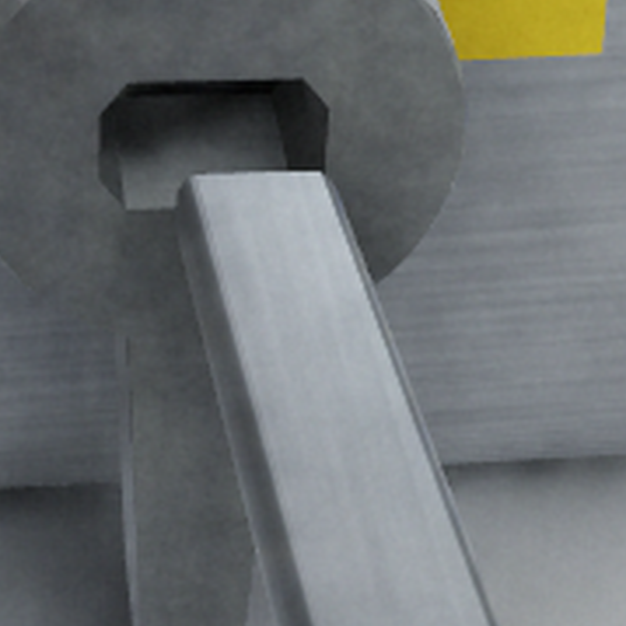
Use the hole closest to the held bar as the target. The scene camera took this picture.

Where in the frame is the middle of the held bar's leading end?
(252, 198)
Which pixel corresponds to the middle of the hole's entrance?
(213, 144)
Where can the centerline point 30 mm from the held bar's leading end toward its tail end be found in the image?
(342, 485)
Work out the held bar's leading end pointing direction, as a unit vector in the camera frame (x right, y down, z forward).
[-0.09, -0.42, 0.90]
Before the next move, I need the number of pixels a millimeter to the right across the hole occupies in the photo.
15.5
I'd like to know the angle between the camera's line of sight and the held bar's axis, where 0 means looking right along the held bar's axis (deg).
31°
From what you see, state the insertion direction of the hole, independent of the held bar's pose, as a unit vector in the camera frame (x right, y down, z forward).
[-0.06, -0.50, 0.86]
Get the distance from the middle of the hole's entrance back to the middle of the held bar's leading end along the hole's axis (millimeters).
5 mm
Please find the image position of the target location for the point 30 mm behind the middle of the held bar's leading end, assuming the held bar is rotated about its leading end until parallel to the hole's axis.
(320, 527)
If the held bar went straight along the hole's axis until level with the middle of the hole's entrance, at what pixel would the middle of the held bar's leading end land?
(242, 150)
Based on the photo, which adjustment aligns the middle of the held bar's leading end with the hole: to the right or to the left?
Left
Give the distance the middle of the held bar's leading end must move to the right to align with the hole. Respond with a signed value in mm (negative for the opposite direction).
-2
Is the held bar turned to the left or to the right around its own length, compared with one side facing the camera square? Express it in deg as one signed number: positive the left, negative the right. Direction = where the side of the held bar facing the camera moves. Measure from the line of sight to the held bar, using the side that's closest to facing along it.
-18
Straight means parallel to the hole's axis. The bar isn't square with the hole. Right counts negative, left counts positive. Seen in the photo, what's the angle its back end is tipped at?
-3°
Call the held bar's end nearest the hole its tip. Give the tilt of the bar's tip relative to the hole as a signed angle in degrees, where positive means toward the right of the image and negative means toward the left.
-3°
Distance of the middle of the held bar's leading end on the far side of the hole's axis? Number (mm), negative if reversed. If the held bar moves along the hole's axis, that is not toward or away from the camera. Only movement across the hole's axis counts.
1
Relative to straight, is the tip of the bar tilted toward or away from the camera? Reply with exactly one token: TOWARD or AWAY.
AWAY
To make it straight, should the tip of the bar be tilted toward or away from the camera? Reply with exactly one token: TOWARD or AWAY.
TOWARD
